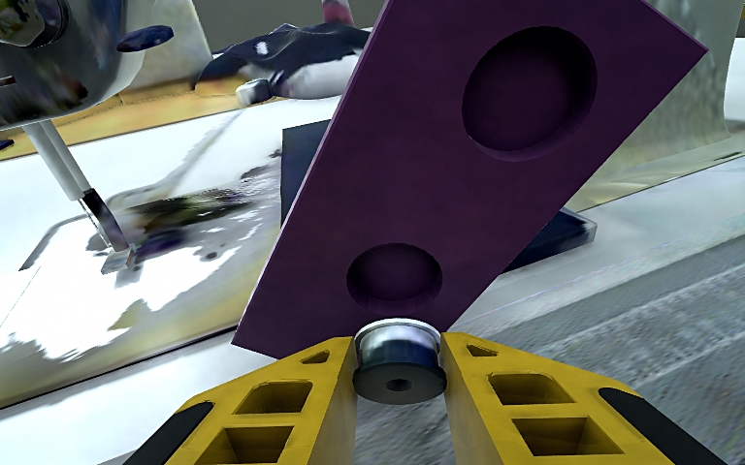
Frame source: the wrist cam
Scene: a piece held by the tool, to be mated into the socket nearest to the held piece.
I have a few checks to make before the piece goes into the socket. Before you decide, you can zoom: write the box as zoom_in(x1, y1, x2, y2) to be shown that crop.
zoom_in(290, 170, 530, 410)
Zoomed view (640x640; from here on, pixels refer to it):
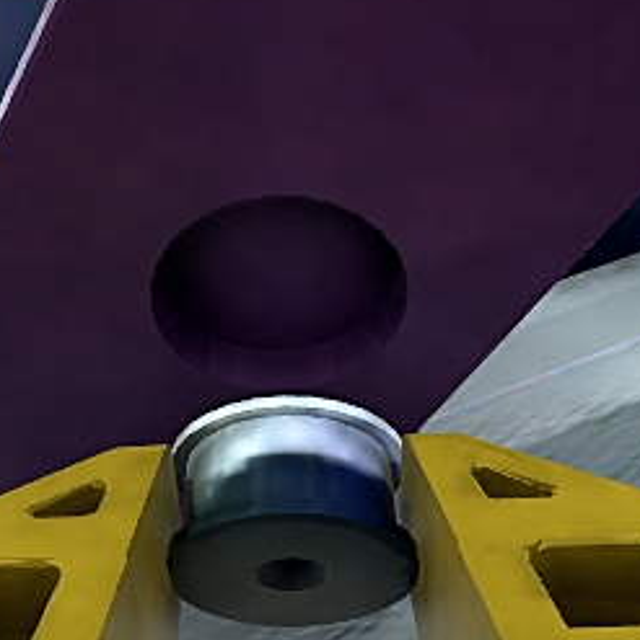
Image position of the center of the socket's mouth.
x=278, y=300
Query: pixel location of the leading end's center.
x=287, y=462
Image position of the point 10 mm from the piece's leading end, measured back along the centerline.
x=291, y=566
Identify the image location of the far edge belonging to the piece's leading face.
x=290, y=518
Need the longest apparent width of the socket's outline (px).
257
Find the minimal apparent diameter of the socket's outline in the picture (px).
192
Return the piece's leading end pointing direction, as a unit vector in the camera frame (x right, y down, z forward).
[0.02, -0.69, 0.73]
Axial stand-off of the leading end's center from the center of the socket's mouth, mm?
19 mm
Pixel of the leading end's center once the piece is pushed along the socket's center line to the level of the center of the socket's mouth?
x=280, y=323
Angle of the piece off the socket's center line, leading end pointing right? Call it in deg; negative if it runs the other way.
1
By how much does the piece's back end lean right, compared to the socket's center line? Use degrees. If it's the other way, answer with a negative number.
-1
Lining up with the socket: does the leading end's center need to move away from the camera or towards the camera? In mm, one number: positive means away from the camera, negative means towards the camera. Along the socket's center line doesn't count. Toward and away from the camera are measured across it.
-3
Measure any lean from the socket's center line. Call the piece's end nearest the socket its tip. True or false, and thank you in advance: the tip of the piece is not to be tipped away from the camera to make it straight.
False
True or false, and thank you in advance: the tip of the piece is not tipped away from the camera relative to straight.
True
